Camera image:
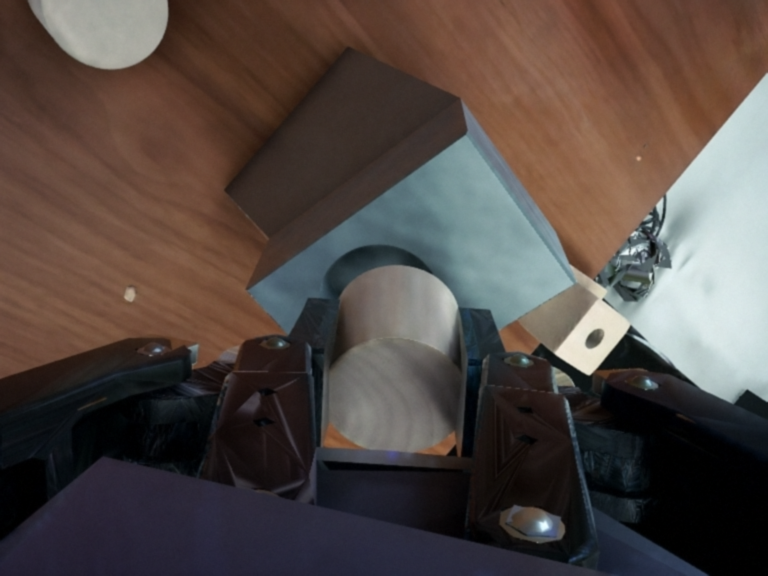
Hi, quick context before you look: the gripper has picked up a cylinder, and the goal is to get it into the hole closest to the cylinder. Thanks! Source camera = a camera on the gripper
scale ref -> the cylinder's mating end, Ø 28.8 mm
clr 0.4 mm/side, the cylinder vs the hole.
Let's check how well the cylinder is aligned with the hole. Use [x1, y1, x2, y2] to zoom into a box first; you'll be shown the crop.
[260, 190, 540, 470]
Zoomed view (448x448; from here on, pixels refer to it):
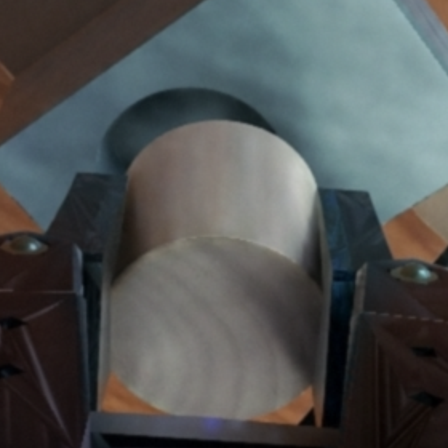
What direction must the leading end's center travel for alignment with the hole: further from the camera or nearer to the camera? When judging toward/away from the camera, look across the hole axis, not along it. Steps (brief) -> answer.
Leading end at [219, 207], hole at [191, 174]
Gap along the axis ≈ 13.5 mm
Pushed straight in, it lands at [221, 164]
Its miss has a component of 12.4 px nearer to the camera
Scale that way ≈ 5.78 px/mm
Offset = 12.4 / 5.78 = 2.1 mm
Final answer: further
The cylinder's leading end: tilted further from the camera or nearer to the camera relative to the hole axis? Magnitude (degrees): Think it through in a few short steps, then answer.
If it were straight, the cylinder would be seen about 29° from end-on
It's seen about 32° from end-on
Its tail end leans 32 - 29 = 3° further from the camera, so its leading end points nearer to the camera
Final answer: nearer, 3°
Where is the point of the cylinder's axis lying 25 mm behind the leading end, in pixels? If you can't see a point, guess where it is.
[213, 311]
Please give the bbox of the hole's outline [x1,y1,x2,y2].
[95, 87, 287, 256]
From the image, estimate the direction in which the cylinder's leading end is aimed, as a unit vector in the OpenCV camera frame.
[0.04, -0.49, 0.87]
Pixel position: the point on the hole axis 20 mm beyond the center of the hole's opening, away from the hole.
[184, 240]
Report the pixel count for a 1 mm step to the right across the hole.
6.5
